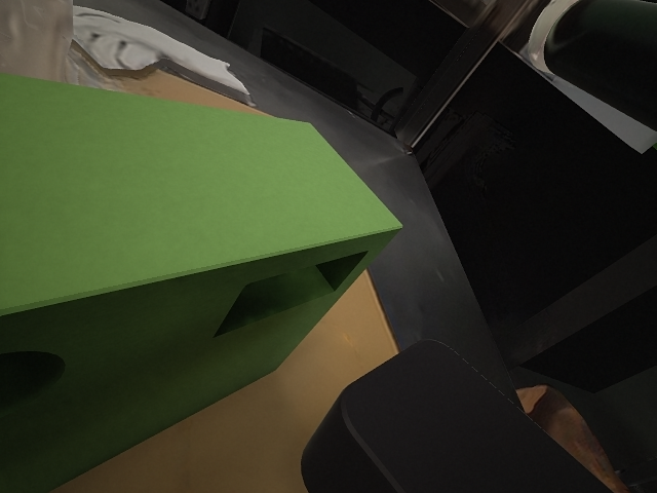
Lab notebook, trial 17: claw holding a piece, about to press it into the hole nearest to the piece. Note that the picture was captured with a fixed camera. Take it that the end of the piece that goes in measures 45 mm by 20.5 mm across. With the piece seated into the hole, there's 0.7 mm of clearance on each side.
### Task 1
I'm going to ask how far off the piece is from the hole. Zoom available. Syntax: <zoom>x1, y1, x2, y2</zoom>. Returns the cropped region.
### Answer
<zoom>190, 103, 580, 493</zoom>
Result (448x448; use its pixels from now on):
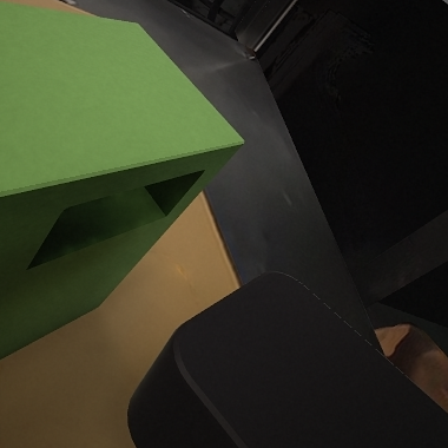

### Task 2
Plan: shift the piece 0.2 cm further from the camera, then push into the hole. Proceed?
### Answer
Not yet. Tilt the piece's rear end 8° to the left and 11° further from the camera, pivoting on its leading end. Then make that move, and slide it straight in.
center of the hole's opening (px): (127, 213)
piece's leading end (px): (205, 322)
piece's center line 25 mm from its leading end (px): (305, 430)
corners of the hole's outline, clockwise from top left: (62, 208), (207, 168), (166, 216), (26, 270)
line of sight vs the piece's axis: 79°
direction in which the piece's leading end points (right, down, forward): [-0.65, -0.57, 0.51]
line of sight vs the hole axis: 72°

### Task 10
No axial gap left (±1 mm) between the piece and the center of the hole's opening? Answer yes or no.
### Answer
no
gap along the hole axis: 3.0 cm
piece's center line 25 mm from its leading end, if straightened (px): (287, 439)
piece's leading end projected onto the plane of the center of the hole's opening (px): (127, 210)
